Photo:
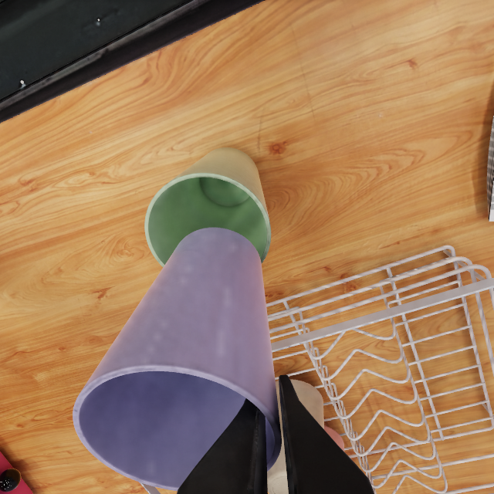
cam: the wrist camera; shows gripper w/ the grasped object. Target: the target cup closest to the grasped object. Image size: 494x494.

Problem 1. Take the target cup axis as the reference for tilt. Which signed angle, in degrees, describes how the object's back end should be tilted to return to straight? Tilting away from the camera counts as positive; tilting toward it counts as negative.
-5°
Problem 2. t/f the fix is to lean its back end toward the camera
true
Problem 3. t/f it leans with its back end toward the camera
false
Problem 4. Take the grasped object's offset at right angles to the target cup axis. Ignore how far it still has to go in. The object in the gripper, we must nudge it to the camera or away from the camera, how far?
To the camera, 15.5 mm.
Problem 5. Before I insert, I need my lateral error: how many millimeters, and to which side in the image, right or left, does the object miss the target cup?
12.9 mm, right
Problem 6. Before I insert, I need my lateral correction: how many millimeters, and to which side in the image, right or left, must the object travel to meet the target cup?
12.9 mm, left
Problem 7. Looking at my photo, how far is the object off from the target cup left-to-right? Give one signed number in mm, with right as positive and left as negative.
+12.9 mm
